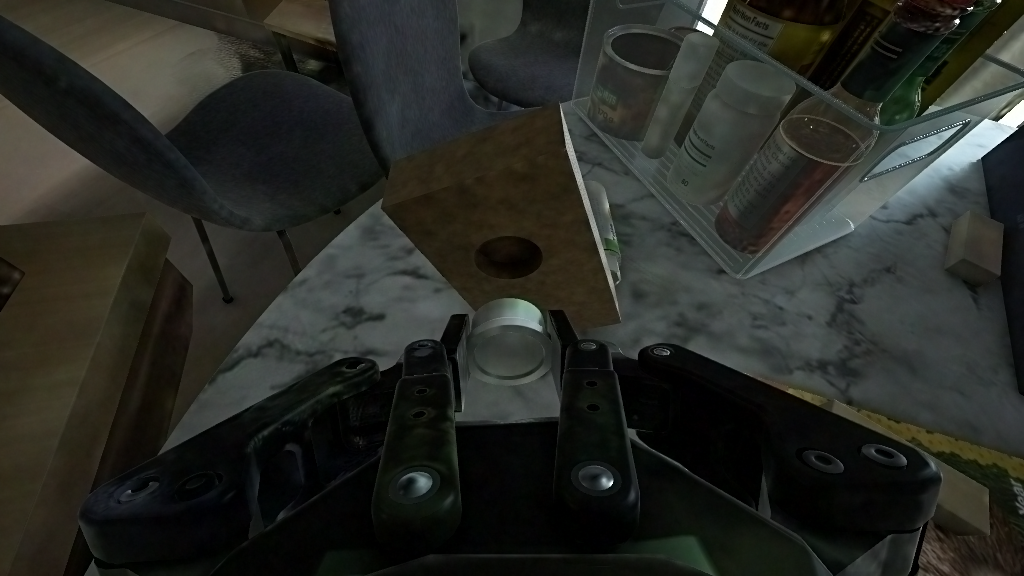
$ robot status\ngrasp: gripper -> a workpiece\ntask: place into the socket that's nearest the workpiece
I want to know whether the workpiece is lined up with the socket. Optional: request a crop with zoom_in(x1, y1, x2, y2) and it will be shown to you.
zoom_in(340, 190, 570, 420)
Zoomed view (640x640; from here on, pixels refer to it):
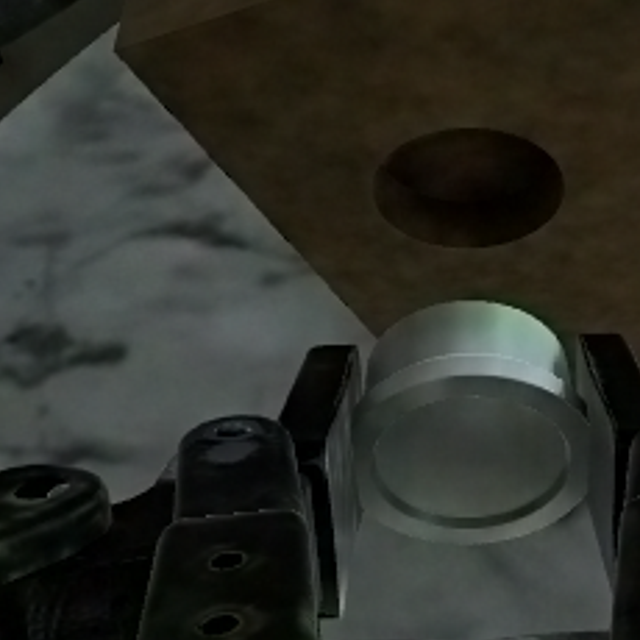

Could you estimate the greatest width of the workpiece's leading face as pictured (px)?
201 px

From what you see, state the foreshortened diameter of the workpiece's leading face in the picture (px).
142 px

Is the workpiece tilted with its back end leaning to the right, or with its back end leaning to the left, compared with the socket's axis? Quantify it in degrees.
right, 1°

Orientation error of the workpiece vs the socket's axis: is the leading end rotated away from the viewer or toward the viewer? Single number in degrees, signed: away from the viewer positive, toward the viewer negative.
16

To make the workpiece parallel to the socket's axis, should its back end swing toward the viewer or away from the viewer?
away

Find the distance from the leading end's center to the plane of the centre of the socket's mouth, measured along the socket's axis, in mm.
33.2 mm

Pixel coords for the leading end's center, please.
(467, 375)

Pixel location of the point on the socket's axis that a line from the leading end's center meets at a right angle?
(470, 374)

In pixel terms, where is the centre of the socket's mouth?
(468, 192)

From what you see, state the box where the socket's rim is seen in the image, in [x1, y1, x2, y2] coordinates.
[372, 128, 564, 248]

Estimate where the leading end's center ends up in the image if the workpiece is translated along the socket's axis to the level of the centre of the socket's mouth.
(465, 192)
